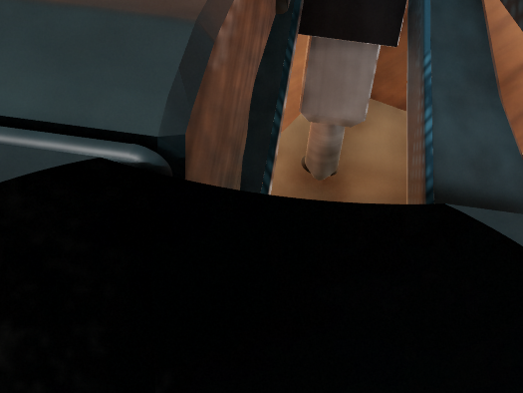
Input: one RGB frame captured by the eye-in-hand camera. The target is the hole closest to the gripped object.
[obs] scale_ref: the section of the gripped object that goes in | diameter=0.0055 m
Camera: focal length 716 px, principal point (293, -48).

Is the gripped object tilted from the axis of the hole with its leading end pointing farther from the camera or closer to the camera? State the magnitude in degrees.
10° farther
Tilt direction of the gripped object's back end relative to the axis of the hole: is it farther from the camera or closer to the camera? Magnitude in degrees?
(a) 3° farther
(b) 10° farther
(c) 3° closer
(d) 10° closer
d
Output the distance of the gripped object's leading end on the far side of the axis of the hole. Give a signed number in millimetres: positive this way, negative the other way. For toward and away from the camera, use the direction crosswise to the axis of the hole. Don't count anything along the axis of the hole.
-6.4
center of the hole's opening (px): (320, 164)
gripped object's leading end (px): (319, 176)
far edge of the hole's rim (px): (322, 153)
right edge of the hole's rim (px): (339, 168)
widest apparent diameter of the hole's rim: 39 px
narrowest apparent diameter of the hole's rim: 23 px
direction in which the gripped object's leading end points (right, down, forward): [-0.11, 0.88, 0.47]
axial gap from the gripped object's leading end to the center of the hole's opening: 2.1 mm
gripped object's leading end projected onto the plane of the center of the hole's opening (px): (317, 186)
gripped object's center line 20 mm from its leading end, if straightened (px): (338, 68)
